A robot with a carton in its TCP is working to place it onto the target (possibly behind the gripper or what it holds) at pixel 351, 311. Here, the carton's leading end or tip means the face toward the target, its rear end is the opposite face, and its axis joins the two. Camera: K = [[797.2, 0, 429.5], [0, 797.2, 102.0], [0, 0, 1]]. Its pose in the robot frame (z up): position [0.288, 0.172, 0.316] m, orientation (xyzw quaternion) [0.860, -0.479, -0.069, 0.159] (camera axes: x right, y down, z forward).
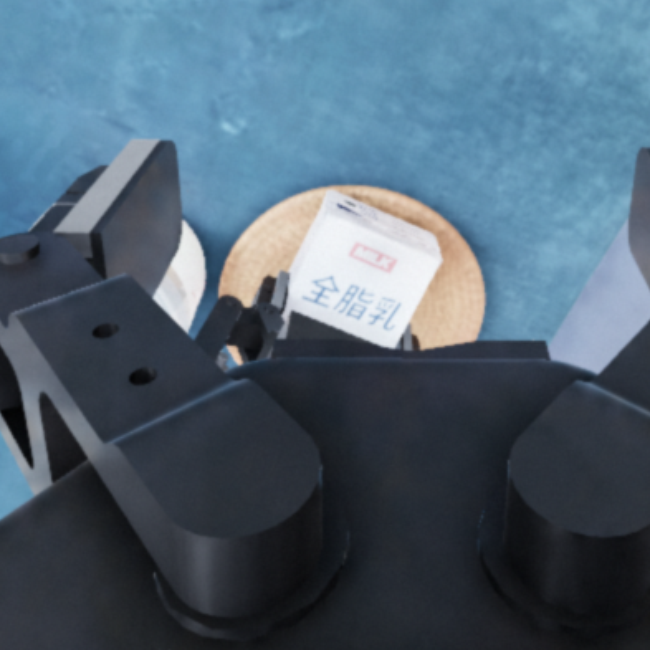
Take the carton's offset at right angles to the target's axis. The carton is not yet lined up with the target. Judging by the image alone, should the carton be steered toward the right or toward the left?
Toward the right
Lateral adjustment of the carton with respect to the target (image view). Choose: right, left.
Right
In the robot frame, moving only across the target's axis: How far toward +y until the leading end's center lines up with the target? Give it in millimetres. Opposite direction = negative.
-14
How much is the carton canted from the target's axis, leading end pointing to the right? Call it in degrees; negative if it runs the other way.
-2.7
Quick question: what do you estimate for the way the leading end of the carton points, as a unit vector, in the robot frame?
[-0.14, -0.01, -0.99]
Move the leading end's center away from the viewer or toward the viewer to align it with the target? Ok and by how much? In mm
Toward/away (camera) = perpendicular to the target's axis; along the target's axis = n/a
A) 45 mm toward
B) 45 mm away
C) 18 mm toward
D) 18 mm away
D
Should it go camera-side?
No.
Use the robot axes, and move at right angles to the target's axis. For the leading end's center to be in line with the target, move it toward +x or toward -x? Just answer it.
-x
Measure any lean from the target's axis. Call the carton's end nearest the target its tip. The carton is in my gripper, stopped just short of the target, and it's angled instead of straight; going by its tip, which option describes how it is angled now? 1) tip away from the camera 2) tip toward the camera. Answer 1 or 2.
1
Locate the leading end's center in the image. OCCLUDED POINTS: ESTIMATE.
(340, 292)
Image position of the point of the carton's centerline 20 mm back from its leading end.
(340, 309)
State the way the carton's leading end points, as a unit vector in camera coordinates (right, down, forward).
[-0.10, -0.22, 0.97]
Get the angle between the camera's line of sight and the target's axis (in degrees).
34.7 degrees
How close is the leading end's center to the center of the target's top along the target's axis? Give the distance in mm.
9 mm
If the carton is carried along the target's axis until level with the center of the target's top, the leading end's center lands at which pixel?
(341, 283)
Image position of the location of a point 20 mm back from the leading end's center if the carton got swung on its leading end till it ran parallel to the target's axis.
(337, 313)
